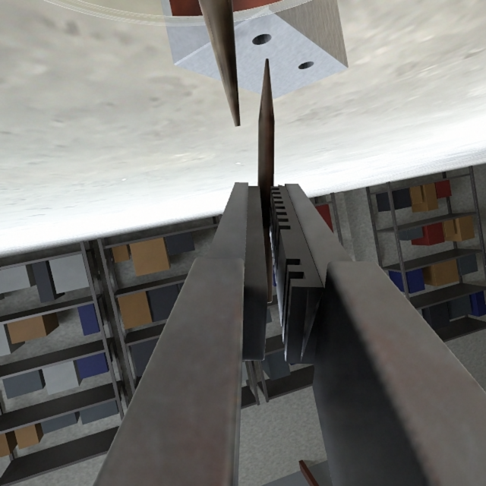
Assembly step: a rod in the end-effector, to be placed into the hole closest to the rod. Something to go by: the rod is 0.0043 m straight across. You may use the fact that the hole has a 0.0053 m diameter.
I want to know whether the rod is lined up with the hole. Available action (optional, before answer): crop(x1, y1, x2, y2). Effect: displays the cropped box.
crop(160, 0, 380, 220)
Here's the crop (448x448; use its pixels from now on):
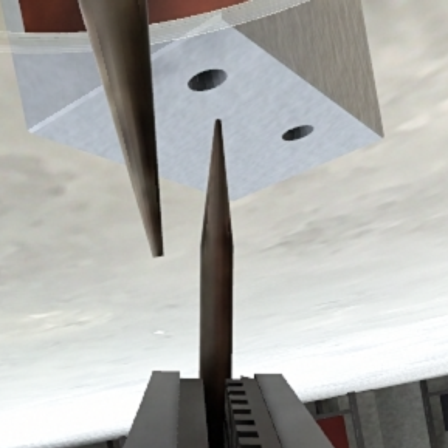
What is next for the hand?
Tilt the rod's rear end 11° right, pivoting on its leading end. Move the rod 0.0034 m away from the camera. Then guide it straight in.
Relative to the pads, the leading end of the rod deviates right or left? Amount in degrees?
left, 1°
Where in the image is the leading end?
(218,120)
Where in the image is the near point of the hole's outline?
(205,70)
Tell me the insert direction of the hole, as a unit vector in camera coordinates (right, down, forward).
[-0.20, -0.98, -0.07]
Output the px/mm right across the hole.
7.6
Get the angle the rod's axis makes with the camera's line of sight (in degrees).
66°
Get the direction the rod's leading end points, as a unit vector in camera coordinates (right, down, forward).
[0.01, -1.00, -0.07]
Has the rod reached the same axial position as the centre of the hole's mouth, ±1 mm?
no
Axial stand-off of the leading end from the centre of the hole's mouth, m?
0.0068 m
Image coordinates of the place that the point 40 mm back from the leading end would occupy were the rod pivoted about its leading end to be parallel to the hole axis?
(275,423)
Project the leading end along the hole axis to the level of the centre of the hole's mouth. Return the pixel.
(207,67)
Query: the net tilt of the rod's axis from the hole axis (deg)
12°
